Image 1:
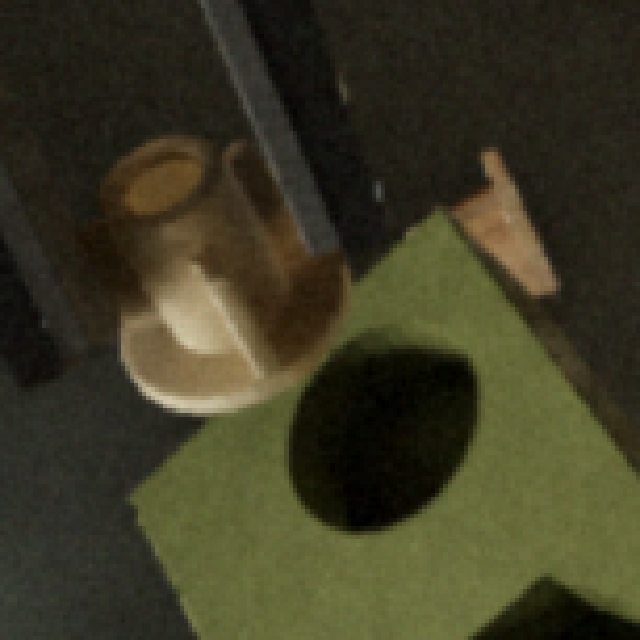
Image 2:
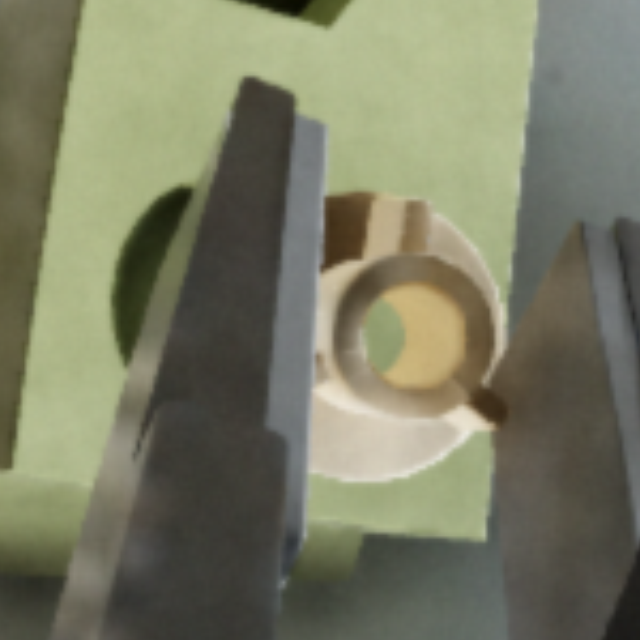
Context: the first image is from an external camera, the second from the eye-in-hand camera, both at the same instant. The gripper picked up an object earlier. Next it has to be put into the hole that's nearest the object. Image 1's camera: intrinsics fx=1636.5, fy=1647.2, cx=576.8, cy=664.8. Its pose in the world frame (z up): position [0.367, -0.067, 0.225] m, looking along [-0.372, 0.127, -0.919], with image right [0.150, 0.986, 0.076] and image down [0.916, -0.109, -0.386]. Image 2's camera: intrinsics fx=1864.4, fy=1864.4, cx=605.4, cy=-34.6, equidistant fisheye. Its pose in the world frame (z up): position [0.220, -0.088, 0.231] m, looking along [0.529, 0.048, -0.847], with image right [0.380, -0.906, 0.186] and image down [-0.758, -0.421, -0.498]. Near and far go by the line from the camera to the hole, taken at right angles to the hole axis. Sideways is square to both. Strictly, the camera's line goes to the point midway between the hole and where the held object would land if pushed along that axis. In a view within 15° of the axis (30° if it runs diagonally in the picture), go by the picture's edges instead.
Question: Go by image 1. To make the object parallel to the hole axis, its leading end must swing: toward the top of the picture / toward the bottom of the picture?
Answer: up
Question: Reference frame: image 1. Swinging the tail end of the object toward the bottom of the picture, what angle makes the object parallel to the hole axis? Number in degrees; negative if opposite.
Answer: 19
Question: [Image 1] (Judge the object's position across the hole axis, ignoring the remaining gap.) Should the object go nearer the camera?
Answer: Yes
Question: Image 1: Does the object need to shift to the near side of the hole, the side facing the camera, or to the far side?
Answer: near
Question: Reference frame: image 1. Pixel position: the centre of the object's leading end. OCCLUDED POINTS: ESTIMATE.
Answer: (241, 323)
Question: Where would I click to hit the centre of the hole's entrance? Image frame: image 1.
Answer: (380, 425)
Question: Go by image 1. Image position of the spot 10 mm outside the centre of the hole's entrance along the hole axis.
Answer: (327, 387)
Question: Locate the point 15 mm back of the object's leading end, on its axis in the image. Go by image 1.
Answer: (176, 210)
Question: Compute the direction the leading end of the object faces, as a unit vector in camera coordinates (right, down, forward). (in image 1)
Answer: [0.23, 0.53, 0.82]
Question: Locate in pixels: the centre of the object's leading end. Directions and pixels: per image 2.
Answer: (359, 336)
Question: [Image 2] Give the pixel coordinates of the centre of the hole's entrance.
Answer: (234, 307)
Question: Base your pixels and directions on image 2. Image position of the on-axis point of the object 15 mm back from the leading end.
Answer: (403, 336)
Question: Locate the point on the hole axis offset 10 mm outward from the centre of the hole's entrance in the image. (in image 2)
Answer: (287, 301)
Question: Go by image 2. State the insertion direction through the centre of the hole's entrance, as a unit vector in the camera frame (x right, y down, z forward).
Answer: [-0.63, 0.21, 0.75]
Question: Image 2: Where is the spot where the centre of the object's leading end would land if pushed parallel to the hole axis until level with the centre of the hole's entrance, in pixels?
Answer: (238, 346)
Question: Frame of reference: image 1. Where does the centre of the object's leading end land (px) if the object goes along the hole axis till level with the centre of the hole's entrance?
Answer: (360, 410)
